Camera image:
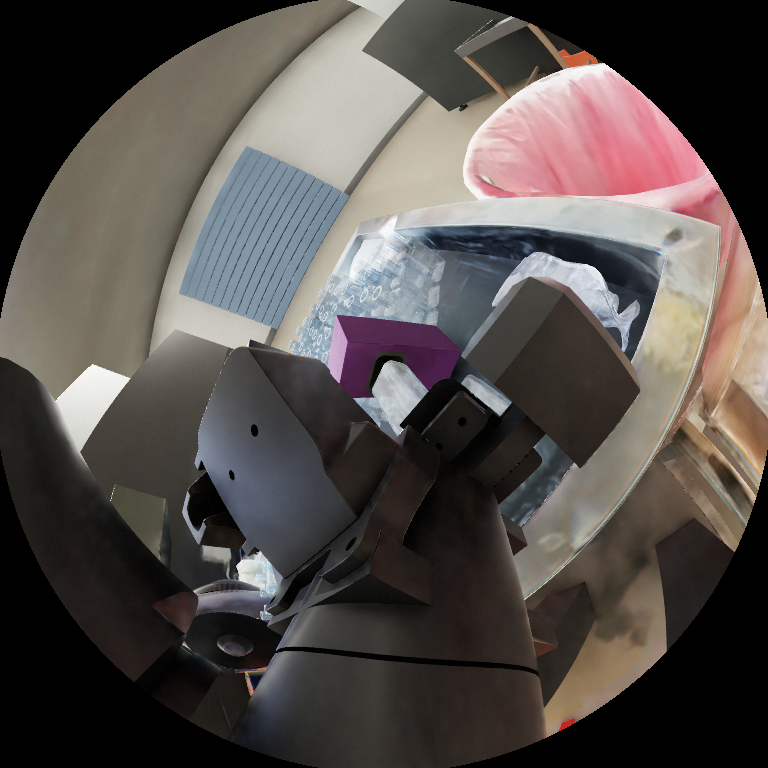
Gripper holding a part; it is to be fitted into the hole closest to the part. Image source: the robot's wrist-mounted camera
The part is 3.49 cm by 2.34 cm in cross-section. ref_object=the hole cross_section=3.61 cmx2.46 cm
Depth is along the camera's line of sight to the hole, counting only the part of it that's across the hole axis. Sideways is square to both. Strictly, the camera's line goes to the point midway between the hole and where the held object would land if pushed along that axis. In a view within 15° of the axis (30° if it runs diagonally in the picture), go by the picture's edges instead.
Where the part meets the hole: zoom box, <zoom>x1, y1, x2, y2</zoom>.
<zoom>340, 340, 440, 440</zoom>
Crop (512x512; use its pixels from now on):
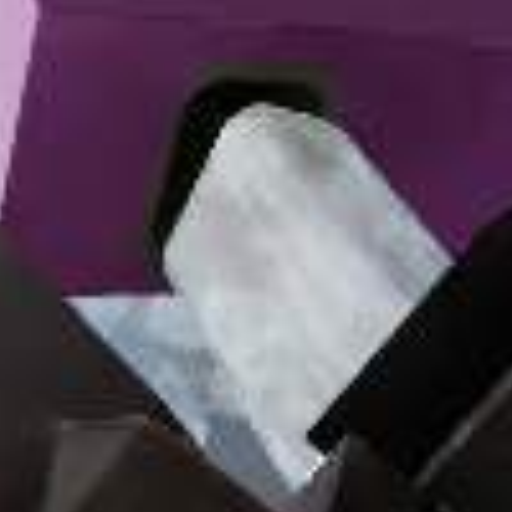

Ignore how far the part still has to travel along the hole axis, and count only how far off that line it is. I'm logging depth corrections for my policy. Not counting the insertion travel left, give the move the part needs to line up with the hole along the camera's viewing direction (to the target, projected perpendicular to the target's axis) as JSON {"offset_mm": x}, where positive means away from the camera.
{"offset_mm": -2.8}

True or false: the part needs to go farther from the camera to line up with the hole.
False

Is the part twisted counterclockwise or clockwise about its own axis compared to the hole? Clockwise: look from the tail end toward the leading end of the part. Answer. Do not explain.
Clockwise

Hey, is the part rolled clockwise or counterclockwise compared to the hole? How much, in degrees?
13 degrees clockwise

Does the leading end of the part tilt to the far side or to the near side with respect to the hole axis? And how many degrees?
2 degrees to the far side

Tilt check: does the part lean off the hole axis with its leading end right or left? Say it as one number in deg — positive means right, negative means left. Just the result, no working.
-4

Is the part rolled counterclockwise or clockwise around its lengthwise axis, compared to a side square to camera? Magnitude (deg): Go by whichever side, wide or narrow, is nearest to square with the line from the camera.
35 degrees counterclockwise

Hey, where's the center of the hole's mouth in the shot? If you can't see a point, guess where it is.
(236, 174)

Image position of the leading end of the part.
(248, 196)

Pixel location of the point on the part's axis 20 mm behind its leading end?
(297, 266)

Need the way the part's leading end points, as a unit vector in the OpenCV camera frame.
[-0.36, -0.55, 0.75]

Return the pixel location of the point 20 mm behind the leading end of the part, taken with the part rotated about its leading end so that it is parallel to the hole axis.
(291, 272)

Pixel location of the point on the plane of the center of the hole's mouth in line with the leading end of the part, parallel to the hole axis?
(242, 185)
